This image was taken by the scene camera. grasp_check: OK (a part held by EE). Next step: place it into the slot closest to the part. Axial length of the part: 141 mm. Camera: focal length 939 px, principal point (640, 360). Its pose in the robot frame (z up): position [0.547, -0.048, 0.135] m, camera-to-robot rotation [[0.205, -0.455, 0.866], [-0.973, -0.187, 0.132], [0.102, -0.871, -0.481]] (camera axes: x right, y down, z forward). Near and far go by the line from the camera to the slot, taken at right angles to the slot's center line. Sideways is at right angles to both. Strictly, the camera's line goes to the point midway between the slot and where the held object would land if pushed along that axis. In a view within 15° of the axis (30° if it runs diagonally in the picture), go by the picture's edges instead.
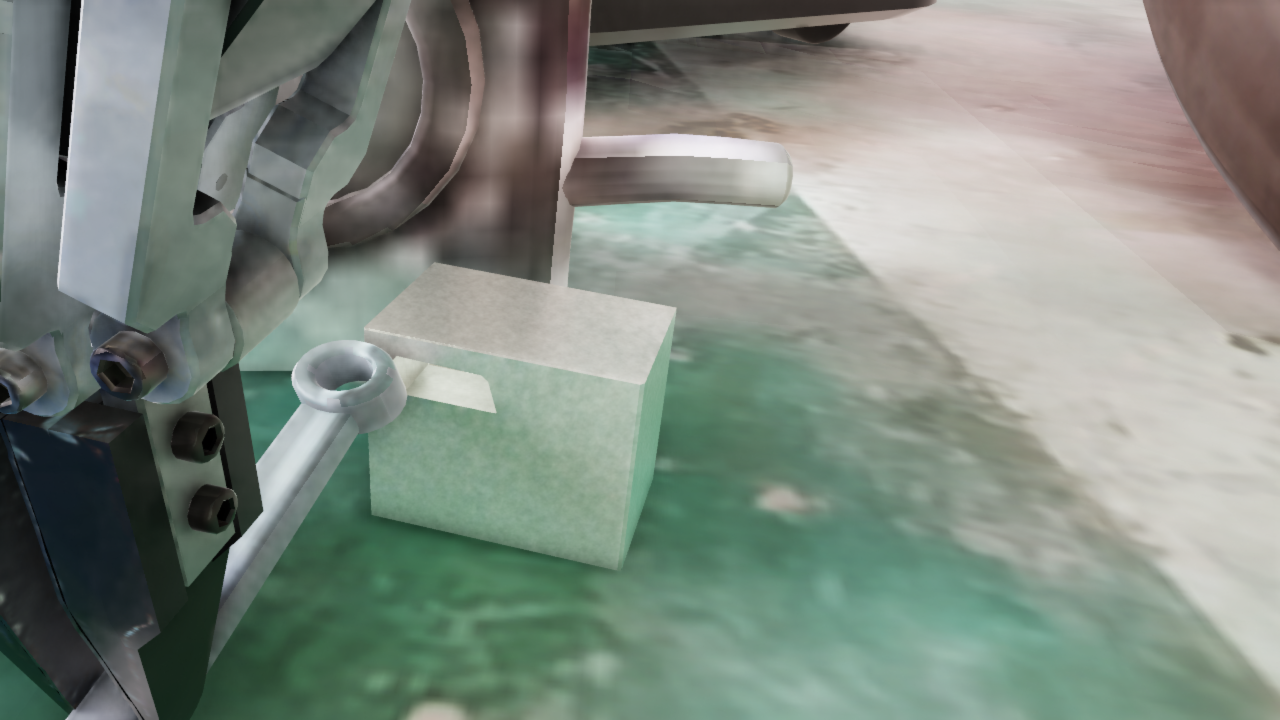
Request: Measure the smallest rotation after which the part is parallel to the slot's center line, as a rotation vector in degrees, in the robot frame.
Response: [0, 13, 0]
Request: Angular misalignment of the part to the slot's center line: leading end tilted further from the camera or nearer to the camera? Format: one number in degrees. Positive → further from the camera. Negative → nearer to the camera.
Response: -10
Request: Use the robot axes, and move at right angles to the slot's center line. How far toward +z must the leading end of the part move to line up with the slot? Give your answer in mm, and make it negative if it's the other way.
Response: -5.2
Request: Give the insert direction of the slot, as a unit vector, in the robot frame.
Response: [1.00, 0.00, 0.00]
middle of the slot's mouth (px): (444, 384)
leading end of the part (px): (370, 352)
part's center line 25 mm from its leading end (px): (306, 443)
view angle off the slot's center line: 37 degrees
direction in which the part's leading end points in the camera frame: [0.23, -0.63, 0.74]
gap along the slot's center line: 2.1 mm
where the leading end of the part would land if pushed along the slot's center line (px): (375, 347)
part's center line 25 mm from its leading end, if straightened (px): (303, 418)
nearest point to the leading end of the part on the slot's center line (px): (440, 389)
